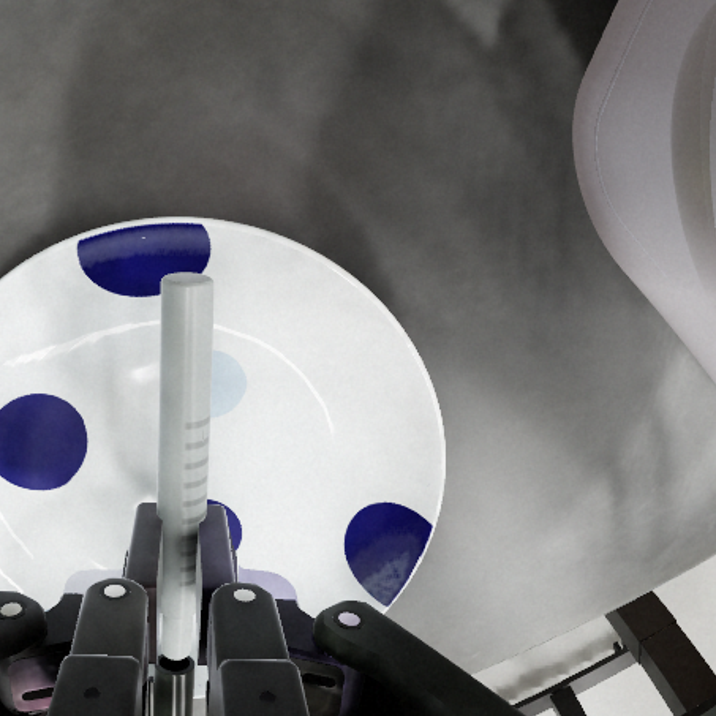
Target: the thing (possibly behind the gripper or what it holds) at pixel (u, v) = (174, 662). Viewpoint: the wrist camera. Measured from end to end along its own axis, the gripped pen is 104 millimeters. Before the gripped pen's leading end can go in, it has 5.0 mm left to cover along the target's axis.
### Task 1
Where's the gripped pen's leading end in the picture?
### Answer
[176, 648]

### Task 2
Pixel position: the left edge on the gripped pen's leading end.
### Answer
[161, 647]

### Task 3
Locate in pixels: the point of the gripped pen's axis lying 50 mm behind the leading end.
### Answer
[181, 506]

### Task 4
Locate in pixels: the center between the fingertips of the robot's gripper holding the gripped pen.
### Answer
[180, 539]

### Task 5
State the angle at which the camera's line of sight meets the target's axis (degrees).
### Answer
56°

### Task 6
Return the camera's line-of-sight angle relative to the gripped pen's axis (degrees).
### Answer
41°

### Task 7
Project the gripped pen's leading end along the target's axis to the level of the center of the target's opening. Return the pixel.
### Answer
[175, 662]

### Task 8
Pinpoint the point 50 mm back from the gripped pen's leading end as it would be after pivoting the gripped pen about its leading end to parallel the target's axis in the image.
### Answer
[181, 481]

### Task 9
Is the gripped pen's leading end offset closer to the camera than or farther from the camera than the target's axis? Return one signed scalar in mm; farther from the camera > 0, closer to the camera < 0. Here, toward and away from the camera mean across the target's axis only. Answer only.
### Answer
-0.1

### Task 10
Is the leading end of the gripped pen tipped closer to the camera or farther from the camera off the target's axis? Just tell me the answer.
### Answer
Farther

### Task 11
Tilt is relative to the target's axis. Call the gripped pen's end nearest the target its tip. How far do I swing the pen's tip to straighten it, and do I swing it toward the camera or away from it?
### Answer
16°, toward the camera

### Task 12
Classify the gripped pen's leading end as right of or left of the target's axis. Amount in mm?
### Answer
Right, 0.3 mm
